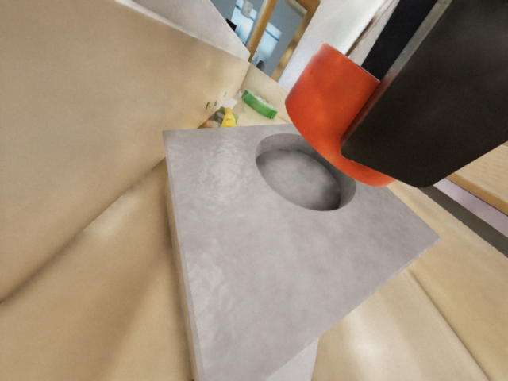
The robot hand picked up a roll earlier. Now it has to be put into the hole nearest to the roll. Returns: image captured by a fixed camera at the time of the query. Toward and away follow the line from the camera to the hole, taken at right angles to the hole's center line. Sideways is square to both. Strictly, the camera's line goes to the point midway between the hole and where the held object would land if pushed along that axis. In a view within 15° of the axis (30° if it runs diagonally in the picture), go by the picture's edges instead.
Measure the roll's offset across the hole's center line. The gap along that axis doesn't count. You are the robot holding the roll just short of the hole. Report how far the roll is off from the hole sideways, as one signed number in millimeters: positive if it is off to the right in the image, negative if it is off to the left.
+4.5 mm
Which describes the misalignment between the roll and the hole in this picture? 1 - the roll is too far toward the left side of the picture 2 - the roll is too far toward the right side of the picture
2
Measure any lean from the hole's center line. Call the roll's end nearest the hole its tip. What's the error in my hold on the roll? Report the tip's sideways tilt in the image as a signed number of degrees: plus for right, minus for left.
-11°
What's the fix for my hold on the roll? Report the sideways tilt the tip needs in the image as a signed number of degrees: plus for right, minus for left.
11°
